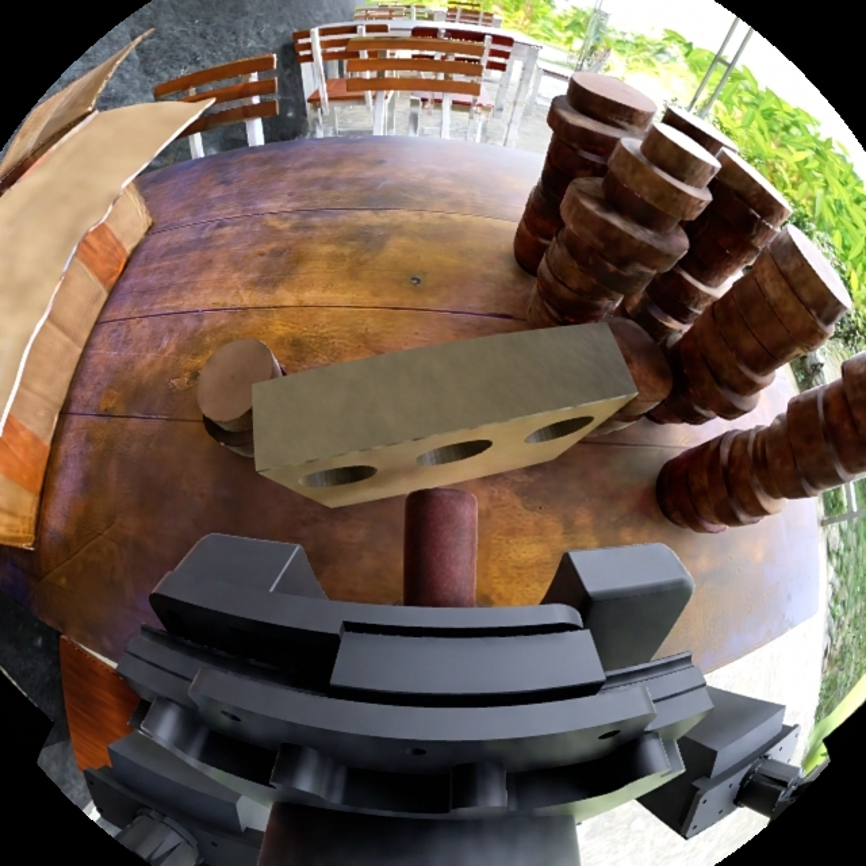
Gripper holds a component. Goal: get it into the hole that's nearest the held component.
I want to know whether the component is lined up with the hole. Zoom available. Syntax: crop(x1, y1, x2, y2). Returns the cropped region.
crop(260, 350, 550, 640)
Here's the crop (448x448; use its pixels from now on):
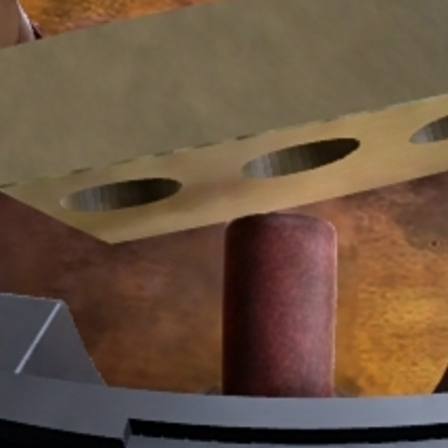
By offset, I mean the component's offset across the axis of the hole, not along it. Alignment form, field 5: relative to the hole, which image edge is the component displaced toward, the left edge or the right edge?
Left edge
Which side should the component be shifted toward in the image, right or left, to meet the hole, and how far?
Right, 9.5 mm
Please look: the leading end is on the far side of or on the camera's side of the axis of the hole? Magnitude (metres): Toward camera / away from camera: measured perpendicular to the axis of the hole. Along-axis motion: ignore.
Hard to tell from this view: somewhere between 0.0030 m to the far side and 0.0140 m to the far side. A closer look or another angle would help.
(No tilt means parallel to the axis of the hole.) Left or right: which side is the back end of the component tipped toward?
Left
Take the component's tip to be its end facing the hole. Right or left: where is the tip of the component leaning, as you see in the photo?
right
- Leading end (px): (280, 218)
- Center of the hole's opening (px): (300, 159)
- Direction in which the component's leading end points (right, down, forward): [0.02, -0.95, 0.31]
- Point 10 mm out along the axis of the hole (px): (308, 193)
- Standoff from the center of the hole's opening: 0.0139 m
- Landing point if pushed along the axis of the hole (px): (269, 173)
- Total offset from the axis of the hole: 0.0120 m
